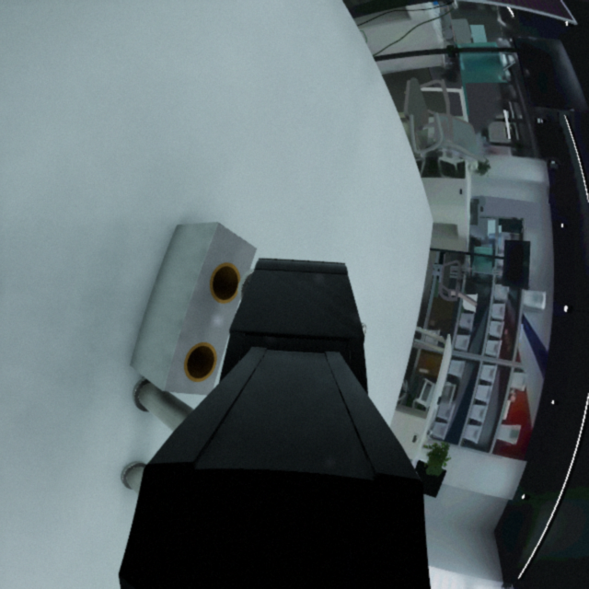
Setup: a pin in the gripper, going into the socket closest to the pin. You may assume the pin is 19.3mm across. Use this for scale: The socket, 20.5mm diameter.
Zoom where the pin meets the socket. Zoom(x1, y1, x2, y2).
zoom(170, 230, 290, 350)
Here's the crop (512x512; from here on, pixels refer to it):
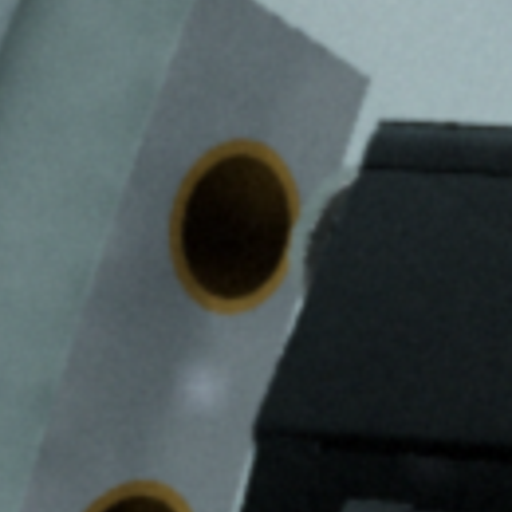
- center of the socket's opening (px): [237, 227]
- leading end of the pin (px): [351, 238]
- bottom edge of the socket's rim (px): [226, 299]
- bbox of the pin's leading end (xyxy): [287, 161, 410, 312]
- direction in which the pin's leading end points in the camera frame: [-0.73, -0.35, 0.59]
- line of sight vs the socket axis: 42°
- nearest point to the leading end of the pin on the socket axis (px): [396, 253]
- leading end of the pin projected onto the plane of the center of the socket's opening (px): [192, 212]
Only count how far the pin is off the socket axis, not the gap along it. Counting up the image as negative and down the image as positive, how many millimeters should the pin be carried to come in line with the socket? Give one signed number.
+1.0 mm
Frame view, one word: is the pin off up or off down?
up
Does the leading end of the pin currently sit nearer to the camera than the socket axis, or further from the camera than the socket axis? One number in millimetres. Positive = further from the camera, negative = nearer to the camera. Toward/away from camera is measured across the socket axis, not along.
-8.7
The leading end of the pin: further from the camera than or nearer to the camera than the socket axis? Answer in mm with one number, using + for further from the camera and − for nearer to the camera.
-8.7
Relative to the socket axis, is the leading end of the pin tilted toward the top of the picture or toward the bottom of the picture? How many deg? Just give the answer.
up, 13°
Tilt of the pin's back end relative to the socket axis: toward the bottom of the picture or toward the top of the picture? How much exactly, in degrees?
down, 13°
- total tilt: 13°
